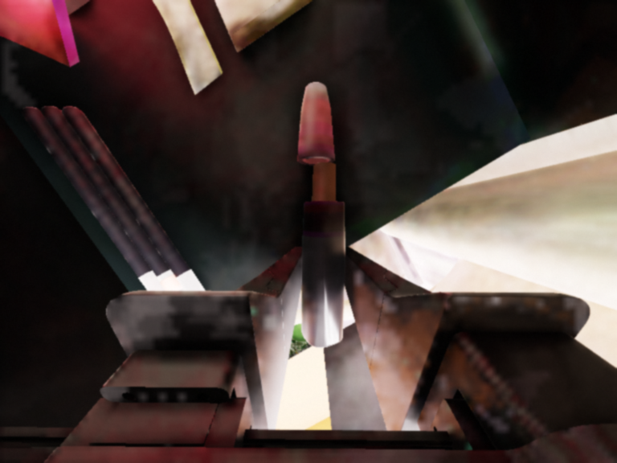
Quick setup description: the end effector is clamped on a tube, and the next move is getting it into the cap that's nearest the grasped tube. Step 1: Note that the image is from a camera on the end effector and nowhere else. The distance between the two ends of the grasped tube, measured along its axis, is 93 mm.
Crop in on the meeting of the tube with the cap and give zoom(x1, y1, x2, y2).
zoom(270, 140, 380, 250)
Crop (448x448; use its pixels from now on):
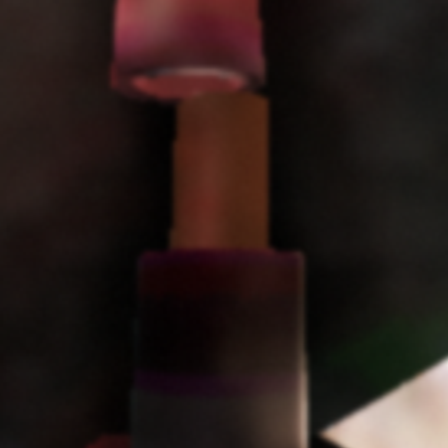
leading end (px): [222, 101]
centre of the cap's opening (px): [187, 87]
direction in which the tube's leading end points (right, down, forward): [0.01, -1.00, -0.08]
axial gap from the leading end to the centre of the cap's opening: 1.8 mm
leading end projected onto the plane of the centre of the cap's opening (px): [222, 86]
